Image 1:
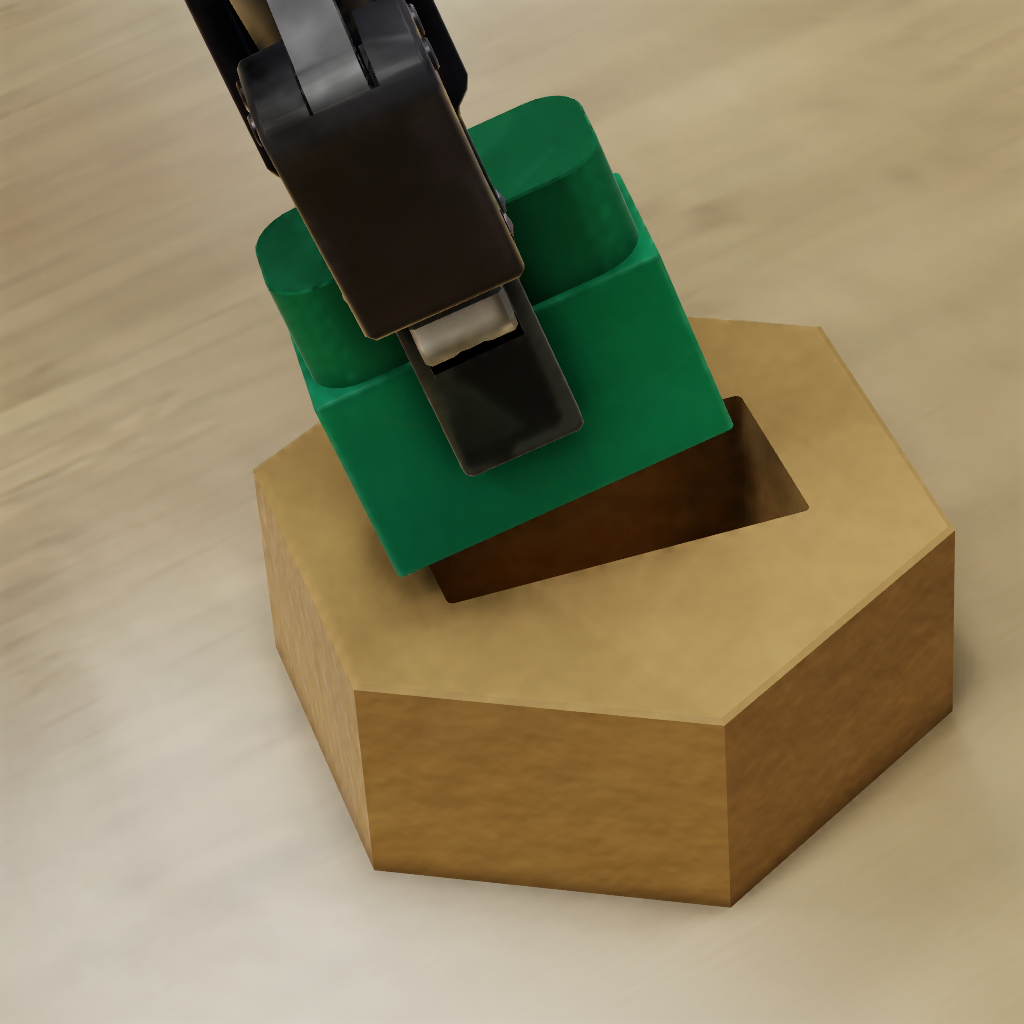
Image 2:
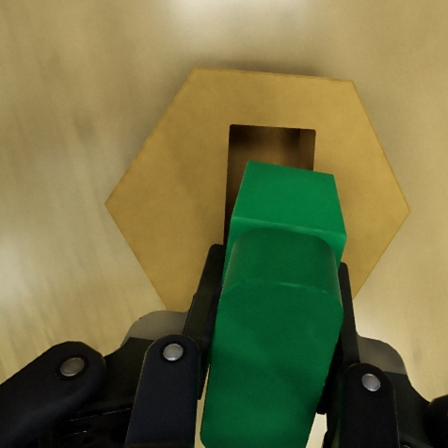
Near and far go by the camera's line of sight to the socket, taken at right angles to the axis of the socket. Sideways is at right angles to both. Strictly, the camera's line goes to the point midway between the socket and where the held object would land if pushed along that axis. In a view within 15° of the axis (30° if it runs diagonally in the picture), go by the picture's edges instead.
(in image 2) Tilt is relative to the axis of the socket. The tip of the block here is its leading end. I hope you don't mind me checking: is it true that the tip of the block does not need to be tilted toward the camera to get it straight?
Yes
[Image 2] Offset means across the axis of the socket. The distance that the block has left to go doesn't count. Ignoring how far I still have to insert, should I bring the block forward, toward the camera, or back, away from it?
I should bring it forward.
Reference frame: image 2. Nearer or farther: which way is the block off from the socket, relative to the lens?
Farther
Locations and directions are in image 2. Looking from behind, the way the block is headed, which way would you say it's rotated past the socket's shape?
Clockwise.
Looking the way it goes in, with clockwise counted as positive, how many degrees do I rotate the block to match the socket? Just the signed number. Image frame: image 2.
-5
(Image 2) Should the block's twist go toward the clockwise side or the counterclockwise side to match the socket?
counterclockwise
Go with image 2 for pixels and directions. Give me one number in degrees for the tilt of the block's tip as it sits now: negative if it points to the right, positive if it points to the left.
-14°
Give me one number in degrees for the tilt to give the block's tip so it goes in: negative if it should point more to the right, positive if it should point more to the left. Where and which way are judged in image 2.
+14°
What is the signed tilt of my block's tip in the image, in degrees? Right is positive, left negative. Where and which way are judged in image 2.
14°
